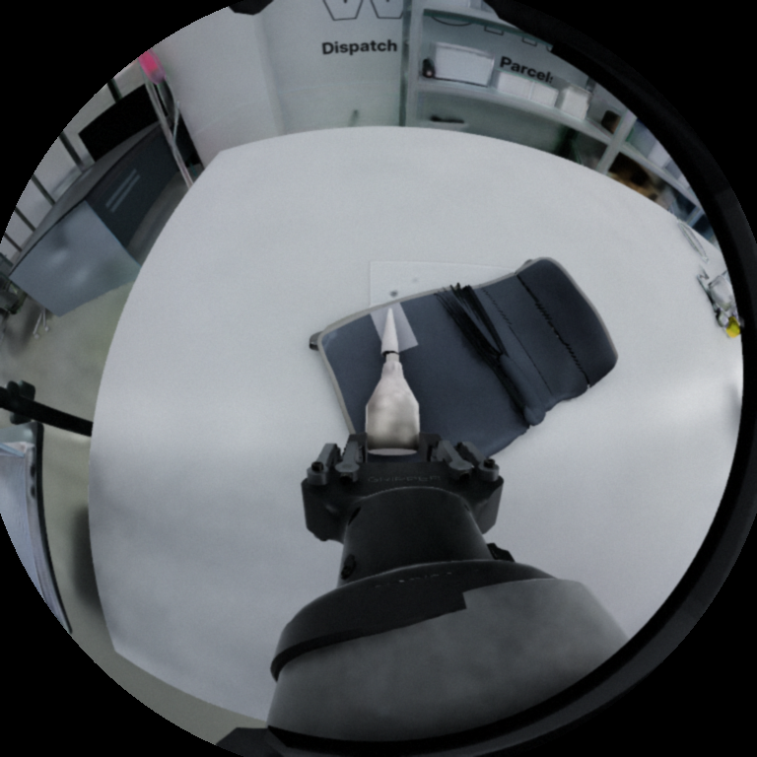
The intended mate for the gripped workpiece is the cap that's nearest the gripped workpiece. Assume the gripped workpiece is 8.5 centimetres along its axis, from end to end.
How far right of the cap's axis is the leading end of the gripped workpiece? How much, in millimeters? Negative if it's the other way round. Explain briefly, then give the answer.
Leading end at (392, 356), cap at (389, 354)
Gap along the axis ≈ 2.5 mm
Pushed straight in, it lands at (392, 353)
Its miss has a component of 2.7 px right
Scale that way ≈ 1.11 px/mm
Offset = 2.7 / 1.11 = 2.4 mm
=> 2.4
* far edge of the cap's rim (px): (389, 357)
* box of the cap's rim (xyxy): [382, 351, 397, 357]
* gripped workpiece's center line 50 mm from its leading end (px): (392, 410)
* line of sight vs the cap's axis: 63°
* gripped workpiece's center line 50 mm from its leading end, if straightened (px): (392, 410)
